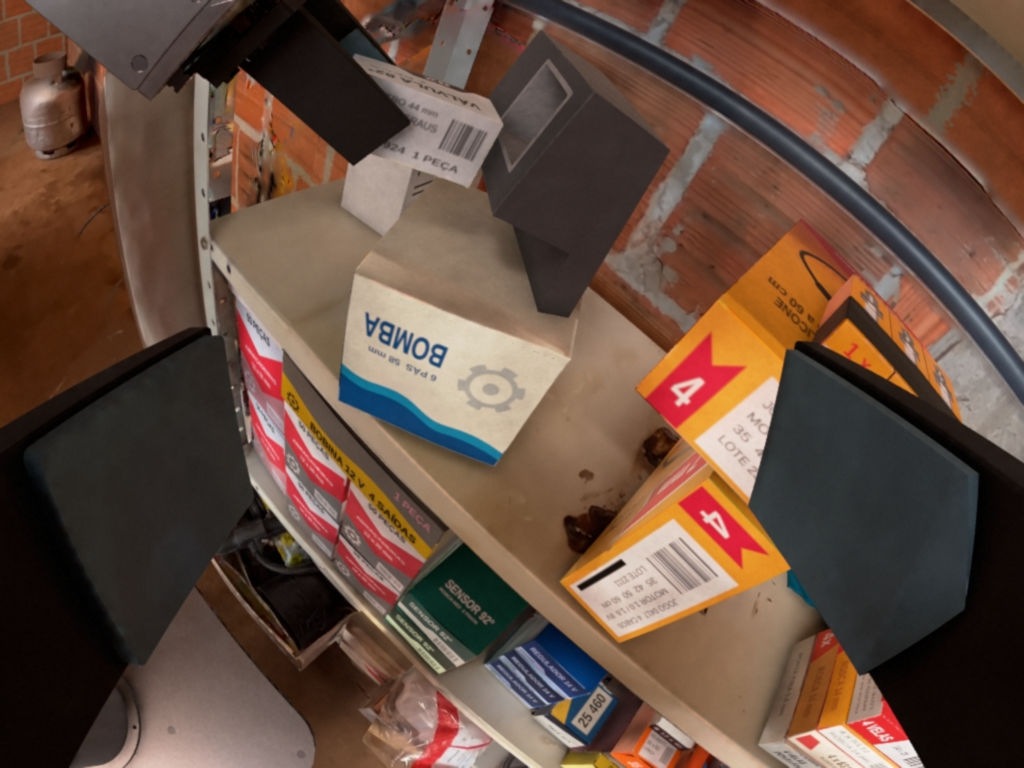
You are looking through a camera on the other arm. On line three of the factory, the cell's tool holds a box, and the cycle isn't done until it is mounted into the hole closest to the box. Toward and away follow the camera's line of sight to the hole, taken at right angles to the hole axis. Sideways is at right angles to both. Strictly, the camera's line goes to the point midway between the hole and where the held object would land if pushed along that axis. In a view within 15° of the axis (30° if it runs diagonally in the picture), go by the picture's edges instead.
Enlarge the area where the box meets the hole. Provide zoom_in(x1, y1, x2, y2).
zoom_in(380, 0, 650, 270)
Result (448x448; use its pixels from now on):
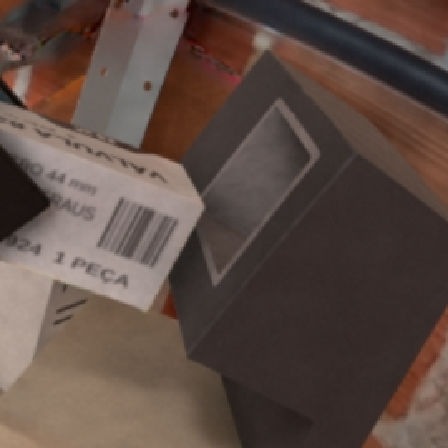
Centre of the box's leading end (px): [165, 236]
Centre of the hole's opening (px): [248, 185]
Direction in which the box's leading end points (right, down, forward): [0.85, 0.18, 0.50]
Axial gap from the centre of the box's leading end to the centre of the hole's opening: 6.5 mm
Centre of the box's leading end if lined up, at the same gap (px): [229, 173]
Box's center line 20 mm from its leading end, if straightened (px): [104, 205]
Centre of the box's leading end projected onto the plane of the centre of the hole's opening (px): [184, 246]
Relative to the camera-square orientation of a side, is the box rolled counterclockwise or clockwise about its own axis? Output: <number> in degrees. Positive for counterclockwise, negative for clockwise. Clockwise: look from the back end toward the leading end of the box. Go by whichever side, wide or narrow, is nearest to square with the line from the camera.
-17
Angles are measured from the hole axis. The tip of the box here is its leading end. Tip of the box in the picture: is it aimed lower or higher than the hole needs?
higher
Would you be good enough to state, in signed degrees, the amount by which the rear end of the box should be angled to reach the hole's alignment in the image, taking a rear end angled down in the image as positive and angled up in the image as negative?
-5°
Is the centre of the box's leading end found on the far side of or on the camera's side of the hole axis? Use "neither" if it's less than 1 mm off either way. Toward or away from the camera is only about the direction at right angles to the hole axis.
Far side
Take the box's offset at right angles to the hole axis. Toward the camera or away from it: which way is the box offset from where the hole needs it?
Away
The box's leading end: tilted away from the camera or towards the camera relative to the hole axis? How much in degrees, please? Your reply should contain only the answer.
1 degree towards
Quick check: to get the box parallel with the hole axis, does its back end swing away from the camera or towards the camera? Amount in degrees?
1 degree towards
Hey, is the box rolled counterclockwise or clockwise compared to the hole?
Counterclockwise
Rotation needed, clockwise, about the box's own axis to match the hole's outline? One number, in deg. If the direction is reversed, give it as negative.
5
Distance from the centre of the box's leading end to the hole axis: 28.9 mm
